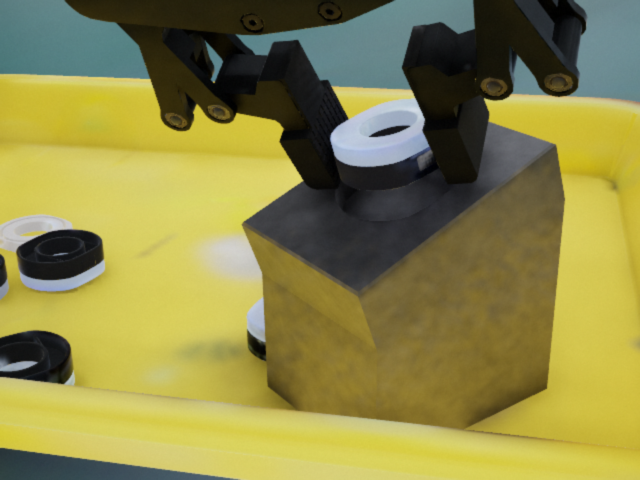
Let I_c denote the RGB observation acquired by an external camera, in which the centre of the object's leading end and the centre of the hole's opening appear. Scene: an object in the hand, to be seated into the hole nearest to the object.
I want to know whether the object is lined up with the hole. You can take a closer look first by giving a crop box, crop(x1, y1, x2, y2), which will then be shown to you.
crop(260, 40, 510, 290)
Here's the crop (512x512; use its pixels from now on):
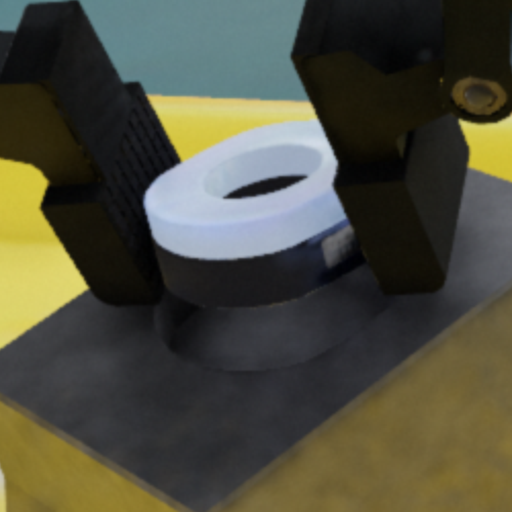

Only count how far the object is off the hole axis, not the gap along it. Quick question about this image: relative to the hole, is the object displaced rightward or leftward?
It's displaced rightward.

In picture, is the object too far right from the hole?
Yes

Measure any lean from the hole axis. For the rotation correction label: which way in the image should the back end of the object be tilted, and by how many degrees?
Left, 2°

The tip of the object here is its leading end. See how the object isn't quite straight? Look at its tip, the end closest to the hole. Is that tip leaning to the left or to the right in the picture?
Left

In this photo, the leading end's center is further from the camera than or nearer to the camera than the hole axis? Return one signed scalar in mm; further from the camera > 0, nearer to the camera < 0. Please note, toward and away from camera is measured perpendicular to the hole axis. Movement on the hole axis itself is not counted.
1.9

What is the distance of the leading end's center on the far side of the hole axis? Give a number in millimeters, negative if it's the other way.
1.9

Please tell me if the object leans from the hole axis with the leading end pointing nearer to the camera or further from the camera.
Nearer

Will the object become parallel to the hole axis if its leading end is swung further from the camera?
Yes
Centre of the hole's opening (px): (283, 286)
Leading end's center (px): (281, 250)
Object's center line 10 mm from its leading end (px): (261, 170)
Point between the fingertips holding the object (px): (276, 221)
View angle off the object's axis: 65°
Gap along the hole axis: 3.5 mm
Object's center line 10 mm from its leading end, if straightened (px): (260, 176)
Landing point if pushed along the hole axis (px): (288, 275)
